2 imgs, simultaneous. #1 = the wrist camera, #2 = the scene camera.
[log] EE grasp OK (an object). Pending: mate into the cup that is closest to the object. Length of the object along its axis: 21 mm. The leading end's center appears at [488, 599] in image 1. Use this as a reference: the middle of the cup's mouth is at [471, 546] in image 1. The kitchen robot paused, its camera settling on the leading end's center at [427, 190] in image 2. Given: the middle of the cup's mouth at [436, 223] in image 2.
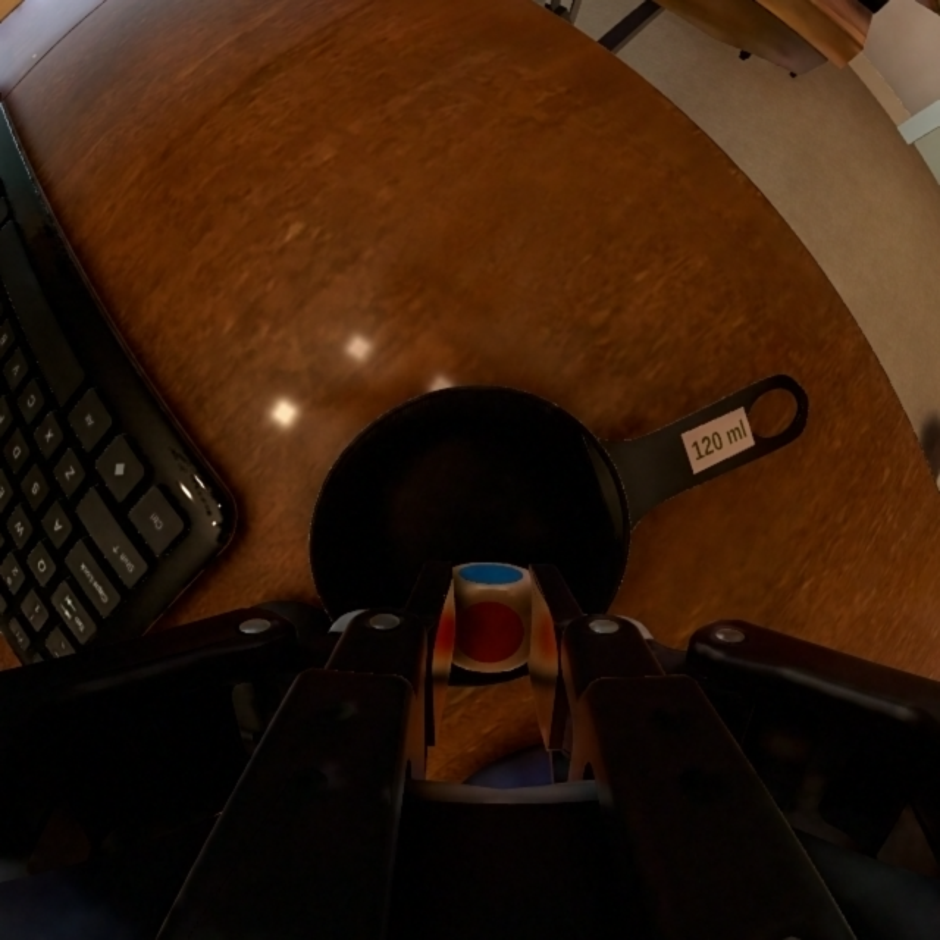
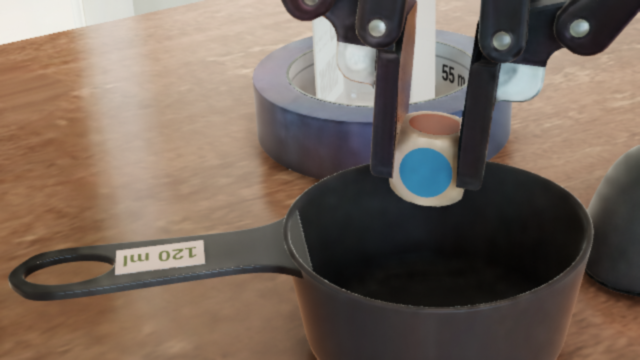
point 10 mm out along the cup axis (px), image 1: [474, 555]
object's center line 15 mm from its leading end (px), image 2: [433, 144]
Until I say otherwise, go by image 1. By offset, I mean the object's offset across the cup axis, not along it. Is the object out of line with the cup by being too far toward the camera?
No
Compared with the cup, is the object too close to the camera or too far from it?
Too far
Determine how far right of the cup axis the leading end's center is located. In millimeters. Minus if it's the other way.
0
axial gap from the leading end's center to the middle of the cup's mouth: 3 mm
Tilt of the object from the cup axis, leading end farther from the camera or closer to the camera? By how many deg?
1° closer
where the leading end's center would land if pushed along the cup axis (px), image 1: [487, 595]
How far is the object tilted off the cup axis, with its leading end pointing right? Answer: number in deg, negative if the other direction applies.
+6
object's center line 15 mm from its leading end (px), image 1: [488, 622]
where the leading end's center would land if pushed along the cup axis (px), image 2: [427, 199]
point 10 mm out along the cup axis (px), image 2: [436, 192]
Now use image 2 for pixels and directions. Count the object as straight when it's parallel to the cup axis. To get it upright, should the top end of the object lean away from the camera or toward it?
toward
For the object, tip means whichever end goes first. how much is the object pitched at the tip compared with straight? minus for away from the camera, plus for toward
+2°
